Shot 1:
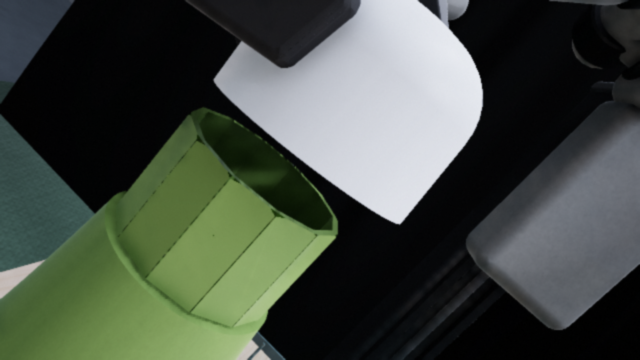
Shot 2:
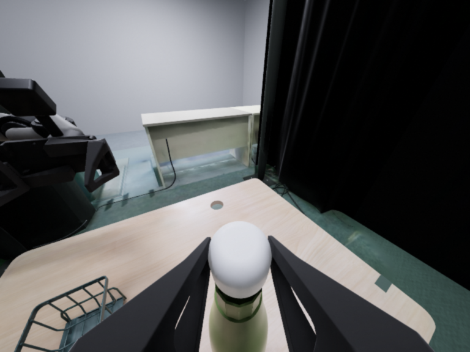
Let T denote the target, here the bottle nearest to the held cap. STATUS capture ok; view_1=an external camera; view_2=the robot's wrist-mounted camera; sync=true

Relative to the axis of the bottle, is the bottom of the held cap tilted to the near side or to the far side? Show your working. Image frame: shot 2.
If it were straight, the held cap would be seen about 28° from end-on
It's seen about 21° from end-on
Its rear end leans 28 - 21 = 7° to the near side, so its bottom points to the far side
So: Far side
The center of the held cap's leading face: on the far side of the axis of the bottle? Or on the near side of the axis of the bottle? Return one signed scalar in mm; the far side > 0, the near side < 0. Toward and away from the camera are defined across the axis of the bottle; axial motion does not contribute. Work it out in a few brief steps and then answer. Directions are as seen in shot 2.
Shot 2: bottom at (239, 262), bottle at (238, 276)
Shot 1: bottom at (309, 151), bottle at (269, 170)
Let g be the gap along the axis, d the offset away from shot 2's camera, and s the offset to the right in shot 2
s ≈ 0.6 mm
In shot 2 it looks 8.5 mm out along the axis: 0.41 g + 0.91 d = 8.5
In shot 1 it looks 7.5 mm out along the axis: 0.97 g - 0.18 d - 0.18 s = 7.5
Solving: g = 8.8 mm, d = 5.4 mm
So: +5.4
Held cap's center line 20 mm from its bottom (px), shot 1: (374, 64)
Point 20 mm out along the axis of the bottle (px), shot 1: (335, 93)
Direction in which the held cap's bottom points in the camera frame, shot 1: [-0.60, 0.79, 0.13]
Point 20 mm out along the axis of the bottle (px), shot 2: (238, 262)
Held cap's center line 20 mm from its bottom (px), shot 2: (239, 250)
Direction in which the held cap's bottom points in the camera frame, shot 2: [0.01, 0.79, 0.62]
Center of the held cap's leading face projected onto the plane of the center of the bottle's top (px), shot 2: (239, 268)
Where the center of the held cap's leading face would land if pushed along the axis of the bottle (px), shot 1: (279, 185)
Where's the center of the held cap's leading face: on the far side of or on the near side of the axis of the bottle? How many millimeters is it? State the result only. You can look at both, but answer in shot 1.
Near side, 4.2 mm
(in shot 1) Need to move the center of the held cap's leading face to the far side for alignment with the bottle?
Yes
